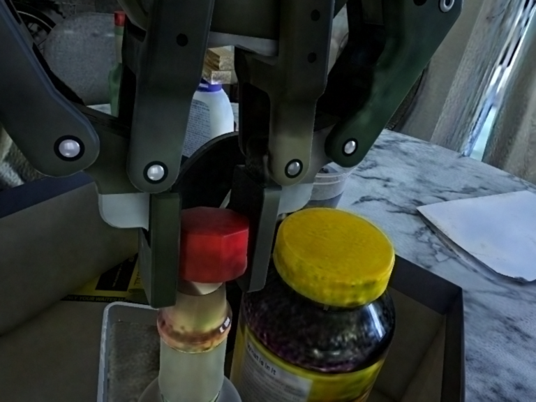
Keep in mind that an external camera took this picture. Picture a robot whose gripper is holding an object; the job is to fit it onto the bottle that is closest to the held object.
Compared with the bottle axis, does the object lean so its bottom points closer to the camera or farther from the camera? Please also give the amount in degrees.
closer, 15.4°

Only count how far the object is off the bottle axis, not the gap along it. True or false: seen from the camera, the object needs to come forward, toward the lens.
False

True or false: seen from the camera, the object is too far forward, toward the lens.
True
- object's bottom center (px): (207, 263)
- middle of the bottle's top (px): (197, 275)
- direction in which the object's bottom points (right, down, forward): [-0.09, 0.95, 0.29]
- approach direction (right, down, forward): [-0.13, 0.84, 0.53]
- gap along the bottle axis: 9.2 mm
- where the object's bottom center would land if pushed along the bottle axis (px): (206, 285)
